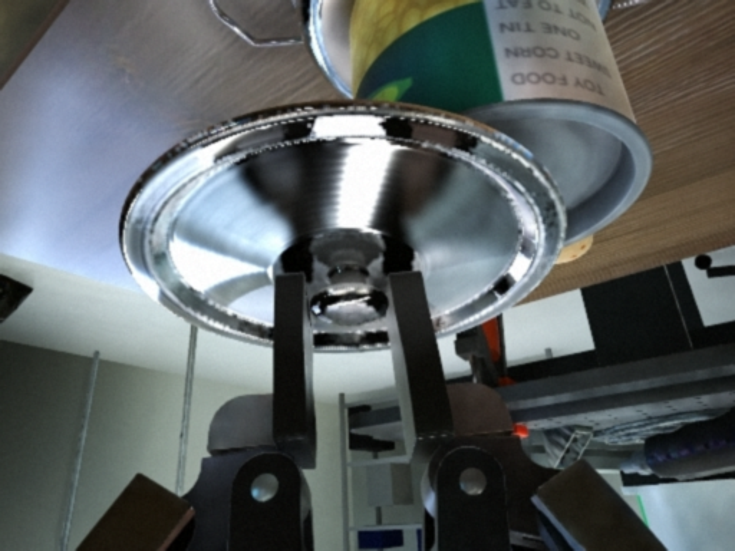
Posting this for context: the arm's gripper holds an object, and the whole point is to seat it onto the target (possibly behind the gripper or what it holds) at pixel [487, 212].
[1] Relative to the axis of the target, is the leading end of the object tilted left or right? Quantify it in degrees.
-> 1° left

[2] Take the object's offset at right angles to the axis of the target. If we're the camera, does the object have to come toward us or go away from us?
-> toward us

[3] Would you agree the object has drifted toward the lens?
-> No

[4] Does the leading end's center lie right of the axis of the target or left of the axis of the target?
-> left

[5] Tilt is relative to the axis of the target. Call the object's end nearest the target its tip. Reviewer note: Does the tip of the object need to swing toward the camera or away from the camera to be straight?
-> The tip needs to swing 6° toward the camera.

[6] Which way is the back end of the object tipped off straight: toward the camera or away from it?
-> The back end is tipped toward the camera.
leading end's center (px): [348, 259]
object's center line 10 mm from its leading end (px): [349, 296]
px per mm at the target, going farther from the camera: 2.2
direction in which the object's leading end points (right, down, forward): [-0.05, -0.86, 0.51]
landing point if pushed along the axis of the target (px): [347, 231]
